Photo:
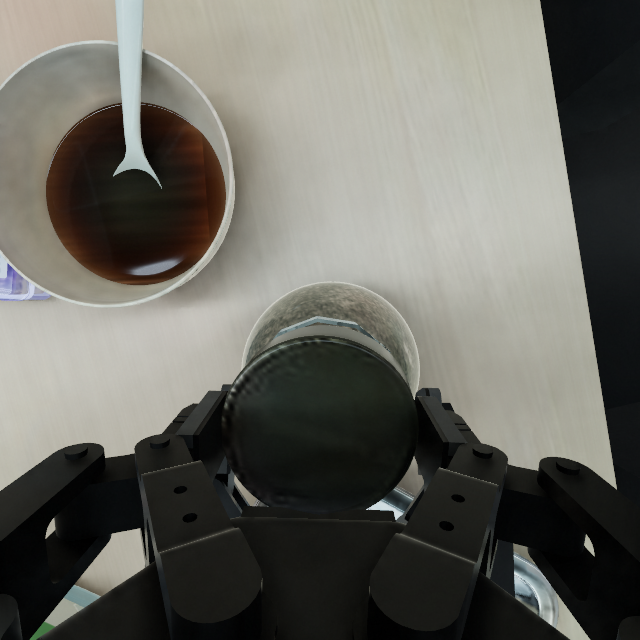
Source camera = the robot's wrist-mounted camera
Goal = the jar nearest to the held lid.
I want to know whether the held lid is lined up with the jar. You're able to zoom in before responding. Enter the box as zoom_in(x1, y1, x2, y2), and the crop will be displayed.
zoom_in(140, 230, 480, 570)
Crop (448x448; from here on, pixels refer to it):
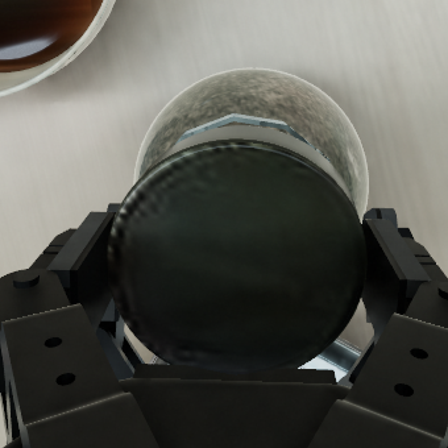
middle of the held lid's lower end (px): (241, 239)
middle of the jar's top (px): (243, 220)
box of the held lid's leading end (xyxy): [124, 125, 358, 344]
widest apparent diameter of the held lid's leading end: 235 px
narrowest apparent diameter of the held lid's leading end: 219 px
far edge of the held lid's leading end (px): (244, 345)
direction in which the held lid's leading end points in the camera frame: [0.01, -0.20, 0.98]
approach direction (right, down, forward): [0.00, -0.07, 1.00]
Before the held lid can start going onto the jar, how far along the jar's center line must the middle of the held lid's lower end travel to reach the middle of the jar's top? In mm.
Unclear when looking along the axis: about 1 to 18 mm. A look from the side would settle it.
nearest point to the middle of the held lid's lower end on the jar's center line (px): (243, 225)
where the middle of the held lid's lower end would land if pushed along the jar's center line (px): (241, 235)
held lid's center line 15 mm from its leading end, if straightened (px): (241, 256)
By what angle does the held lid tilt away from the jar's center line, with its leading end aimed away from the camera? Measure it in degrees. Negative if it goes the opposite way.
-8
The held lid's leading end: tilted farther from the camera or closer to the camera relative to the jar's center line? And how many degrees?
closer, 8°
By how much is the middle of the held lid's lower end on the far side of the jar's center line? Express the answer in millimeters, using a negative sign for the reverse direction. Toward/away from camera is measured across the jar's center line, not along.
4.2
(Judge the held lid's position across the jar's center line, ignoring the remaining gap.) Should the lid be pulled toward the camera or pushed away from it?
pulled
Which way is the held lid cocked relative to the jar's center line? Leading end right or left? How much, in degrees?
right, 1°
